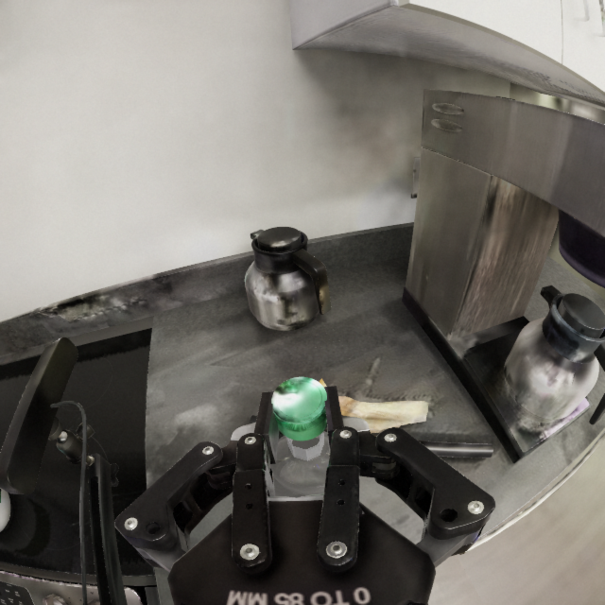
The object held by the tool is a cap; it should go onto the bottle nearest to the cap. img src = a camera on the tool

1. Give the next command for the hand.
Tilt the cap's back end 3° to the right, pivoting on its leading end. Move the cap 6.0 mm away from the viewer. Then push it straight on.
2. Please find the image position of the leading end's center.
[302, 417]
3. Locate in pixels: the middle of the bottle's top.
[305, 434]
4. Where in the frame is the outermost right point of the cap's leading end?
[329, 414]
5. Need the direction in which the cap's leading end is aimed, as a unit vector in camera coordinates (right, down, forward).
[0.11, 0.79, 0.60]
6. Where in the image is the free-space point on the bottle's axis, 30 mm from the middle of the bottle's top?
[302, 411]
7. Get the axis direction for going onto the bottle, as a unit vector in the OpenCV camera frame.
[0.06, 0.79, 0.62]
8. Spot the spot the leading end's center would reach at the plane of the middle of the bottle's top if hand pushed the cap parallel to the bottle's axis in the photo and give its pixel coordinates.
[305, 442]
